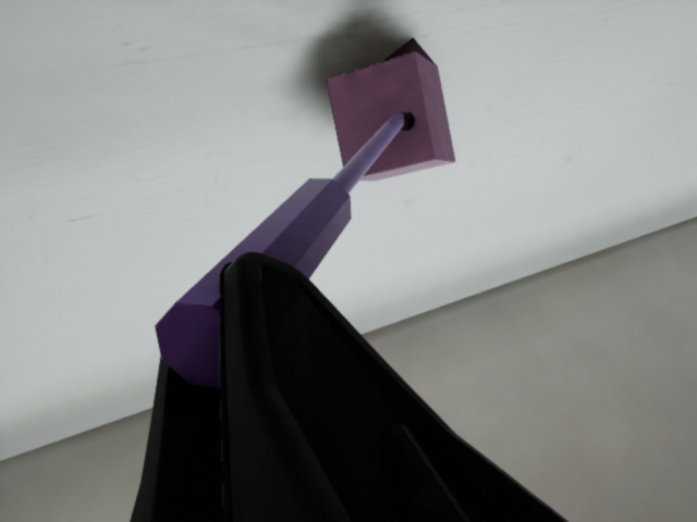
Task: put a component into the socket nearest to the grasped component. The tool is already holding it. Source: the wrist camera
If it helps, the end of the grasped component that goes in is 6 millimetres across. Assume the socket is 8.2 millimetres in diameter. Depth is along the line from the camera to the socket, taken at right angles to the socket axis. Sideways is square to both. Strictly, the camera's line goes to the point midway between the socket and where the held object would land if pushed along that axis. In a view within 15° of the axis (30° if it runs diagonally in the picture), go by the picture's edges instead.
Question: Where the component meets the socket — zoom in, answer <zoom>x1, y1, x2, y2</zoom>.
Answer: <zoom>350, 50, 460, 160</zoom>
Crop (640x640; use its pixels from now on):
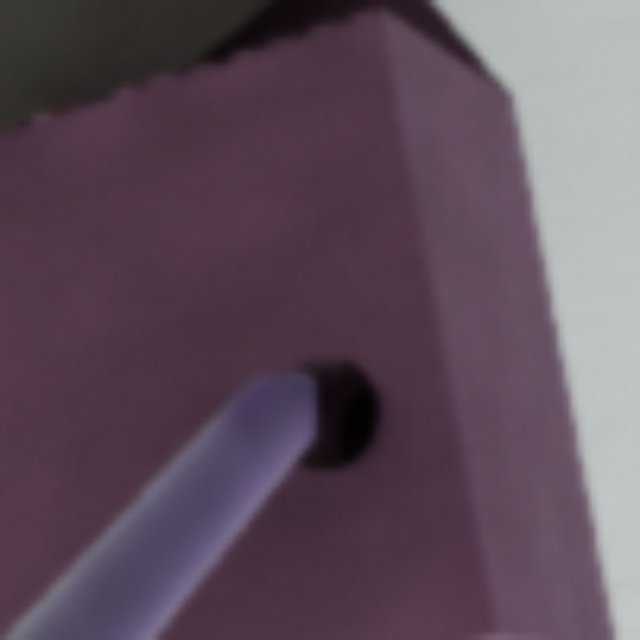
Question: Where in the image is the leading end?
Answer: (303, 384)
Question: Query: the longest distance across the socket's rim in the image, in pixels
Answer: 114
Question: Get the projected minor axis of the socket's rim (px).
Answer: 105
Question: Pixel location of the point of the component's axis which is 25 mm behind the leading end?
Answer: (244, 452)
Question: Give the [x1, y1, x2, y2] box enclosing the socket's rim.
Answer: [272, 357, 379, 470]
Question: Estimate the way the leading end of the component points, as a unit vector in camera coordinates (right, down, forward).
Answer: [0.24, -0.40, 0.89]
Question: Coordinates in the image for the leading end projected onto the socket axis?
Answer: (311, 409)
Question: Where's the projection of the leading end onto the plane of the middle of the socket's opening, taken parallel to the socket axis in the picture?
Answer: (317, 389)
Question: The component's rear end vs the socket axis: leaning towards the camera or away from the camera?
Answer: towards
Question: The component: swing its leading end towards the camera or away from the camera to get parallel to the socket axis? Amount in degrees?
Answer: 14° towards
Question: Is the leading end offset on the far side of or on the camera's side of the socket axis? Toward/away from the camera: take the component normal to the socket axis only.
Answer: far side
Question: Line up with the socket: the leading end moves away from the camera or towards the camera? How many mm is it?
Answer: 1 mm towards
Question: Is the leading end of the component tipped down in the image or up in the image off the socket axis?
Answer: up
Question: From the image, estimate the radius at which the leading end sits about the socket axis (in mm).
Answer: 2
